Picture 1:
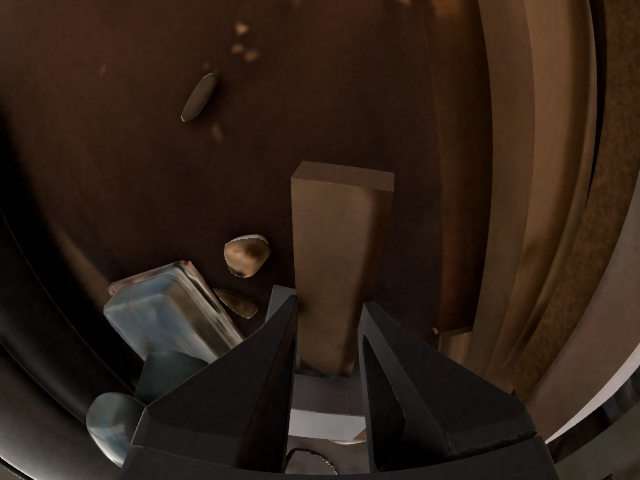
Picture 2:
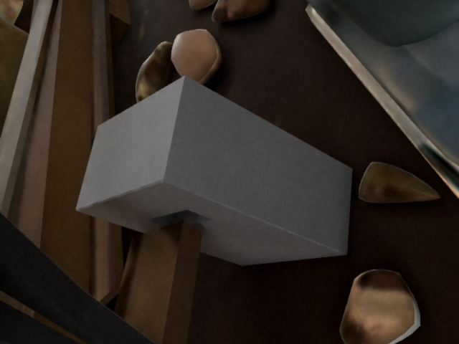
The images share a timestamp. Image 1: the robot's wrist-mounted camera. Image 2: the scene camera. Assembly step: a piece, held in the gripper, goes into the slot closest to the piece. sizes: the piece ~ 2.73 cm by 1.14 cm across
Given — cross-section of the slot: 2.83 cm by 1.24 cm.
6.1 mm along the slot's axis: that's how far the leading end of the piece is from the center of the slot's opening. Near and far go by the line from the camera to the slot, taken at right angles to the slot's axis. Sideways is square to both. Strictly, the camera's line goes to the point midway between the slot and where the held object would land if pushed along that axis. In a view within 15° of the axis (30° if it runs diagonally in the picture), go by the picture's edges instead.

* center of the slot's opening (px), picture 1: (314, 367)
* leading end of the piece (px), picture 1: (327, 364)
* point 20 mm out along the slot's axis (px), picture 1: (325, 347)
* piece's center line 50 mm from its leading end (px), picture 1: (332, 312)
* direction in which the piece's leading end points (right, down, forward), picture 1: [-0.02, 0.77, 0.64]
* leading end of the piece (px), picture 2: (166, 235)
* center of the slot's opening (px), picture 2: (178, 219)
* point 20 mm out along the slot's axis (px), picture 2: (169, 270)
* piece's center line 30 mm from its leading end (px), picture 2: (152, 307)
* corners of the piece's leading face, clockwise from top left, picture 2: (131, 237), (183, 219), (202, 233), (151, 250)
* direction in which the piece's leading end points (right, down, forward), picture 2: [0.09, -0.78, 0.62]
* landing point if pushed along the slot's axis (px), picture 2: (169, 221)
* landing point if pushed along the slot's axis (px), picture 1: (324, 370)

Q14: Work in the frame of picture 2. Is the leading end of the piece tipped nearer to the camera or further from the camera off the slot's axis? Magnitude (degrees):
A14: further, 17°

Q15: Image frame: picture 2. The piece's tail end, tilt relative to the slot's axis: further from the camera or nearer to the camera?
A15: nearer

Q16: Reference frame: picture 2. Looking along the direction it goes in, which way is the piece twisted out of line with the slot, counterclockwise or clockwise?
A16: It's twisted 11° clockwise out of line.

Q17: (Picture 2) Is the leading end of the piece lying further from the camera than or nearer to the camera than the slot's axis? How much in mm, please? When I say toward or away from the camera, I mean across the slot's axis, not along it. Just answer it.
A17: further, 4 mm

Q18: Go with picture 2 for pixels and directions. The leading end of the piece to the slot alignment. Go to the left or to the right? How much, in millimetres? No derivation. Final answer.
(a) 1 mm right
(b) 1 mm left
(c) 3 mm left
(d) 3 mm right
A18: d

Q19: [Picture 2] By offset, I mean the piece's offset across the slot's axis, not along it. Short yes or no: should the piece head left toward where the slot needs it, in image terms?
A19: No

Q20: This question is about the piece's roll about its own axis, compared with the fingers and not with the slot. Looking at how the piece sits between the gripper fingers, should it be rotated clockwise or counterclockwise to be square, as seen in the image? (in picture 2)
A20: Counterclockwise

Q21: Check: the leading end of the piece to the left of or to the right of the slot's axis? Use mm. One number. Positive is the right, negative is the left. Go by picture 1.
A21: 5
